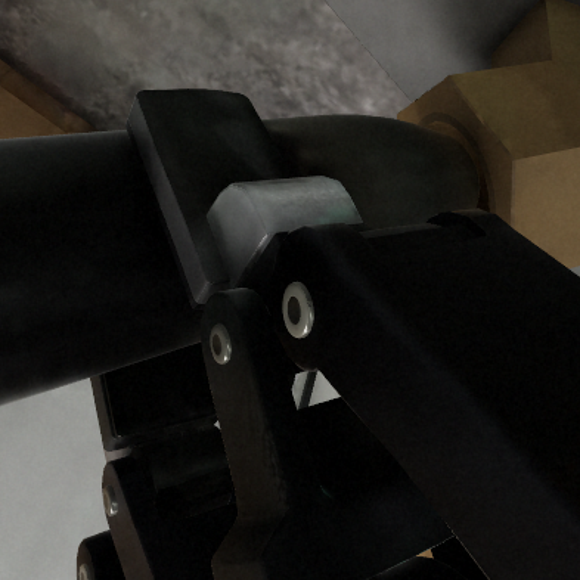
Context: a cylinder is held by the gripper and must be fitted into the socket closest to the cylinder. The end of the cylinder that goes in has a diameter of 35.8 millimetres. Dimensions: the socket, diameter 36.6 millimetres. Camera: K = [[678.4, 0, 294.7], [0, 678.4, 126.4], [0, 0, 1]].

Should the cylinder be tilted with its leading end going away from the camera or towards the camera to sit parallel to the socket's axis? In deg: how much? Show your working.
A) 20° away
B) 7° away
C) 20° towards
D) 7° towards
If it were straight, the cylinder would be seen about 59° from end-on
It's seen about 39° from end-on
Its rear end leans 59 - 39 = 20° towards the camera, so its leading end points away from the camera
Final answer: C

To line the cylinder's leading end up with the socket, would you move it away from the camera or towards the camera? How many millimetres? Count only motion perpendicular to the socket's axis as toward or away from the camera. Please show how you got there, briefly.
Leading end at [441, 181], socket at [447, 189]
Gap along the axis ≈ 5.6 mm
Pushed straight in, it lands at [460, 177]
Its miss has a component of 15.5 px towards the camera
Scale that way ≈ 2.04 px/mm
Offset = 15.5 / 2.04 = 7.6 mm
Final answer: away, 7.6 mm

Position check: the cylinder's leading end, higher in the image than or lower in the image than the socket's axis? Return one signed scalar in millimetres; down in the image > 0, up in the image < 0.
-2.3
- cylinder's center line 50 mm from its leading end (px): [289, 211]
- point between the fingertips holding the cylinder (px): [147, 183]
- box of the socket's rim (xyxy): [412, 122, 489, 257]
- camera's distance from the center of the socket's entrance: 18.7 cm
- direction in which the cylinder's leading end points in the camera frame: [0.77, -0.07, 0.64]
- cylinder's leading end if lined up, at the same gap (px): [428, 193]
